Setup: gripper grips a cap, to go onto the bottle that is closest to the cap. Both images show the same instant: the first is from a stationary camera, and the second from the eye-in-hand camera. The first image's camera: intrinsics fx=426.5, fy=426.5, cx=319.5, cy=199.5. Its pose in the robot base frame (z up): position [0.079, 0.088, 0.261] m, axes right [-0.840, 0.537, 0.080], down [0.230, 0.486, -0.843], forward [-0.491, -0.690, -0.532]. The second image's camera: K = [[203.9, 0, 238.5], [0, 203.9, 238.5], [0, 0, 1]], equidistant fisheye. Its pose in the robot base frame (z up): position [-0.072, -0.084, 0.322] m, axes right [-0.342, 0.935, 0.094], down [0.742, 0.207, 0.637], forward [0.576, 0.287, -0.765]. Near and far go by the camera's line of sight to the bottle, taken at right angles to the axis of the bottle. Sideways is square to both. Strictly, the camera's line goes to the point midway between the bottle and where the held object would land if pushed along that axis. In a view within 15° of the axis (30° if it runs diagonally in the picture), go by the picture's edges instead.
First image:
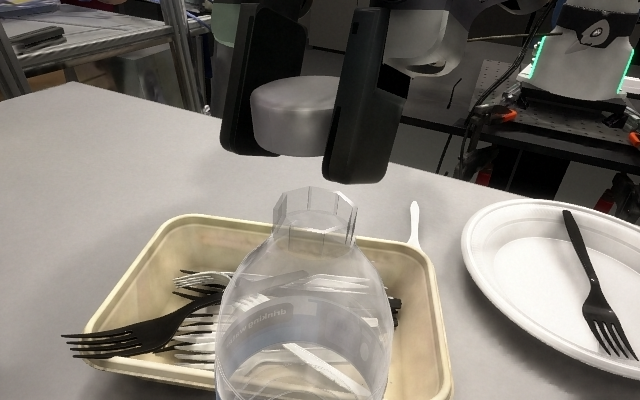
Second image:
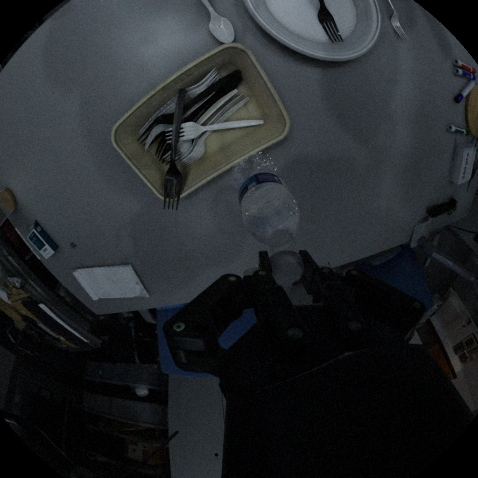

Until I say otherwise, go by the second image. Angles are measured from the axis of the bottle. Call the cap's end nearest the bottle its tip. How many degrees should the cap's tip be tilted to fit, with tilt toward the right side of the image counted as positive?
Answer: -7°
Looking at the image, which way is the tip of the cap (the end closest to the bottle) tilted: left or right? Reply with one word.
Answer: right
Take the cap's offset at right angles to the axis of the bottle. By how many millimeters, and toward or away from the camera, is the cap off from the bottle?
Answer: 3 mm toward the camera.
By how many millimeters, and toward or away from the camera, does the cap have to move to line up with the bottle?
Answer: 3 mm away from the camera.
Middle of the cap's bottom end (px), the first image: (310, 134)
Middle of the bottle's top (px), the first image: (316, 207)
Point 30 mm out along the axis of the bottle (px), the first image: (325, 106)
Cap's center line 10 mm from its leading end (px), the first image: (309, 98)
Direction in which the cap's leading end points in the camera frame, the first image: [0.03, 0.86, 0.52]
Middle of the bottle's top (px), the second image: (283, 246)
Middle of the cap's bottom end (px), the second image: (284, 262)
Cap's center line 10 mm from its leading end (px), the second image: (285, 272)
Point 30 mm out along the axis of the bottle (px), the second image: (292, 271)
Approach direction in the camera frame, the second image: [-0.09, -0.64, 0.76]
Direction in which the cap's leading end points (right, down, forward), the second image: [0.01, -0.68, 0.73]
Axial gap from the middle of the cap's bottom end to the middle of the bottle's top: 20 mm
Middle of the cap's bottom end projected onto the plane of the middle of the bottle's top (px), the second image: (278, 245)
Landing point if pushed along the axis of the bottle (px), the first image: (305, 199)
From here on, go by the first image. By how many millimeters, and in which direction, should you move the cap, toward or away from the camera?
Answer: 4 mm toward the camera
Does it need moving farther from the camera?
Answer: No.
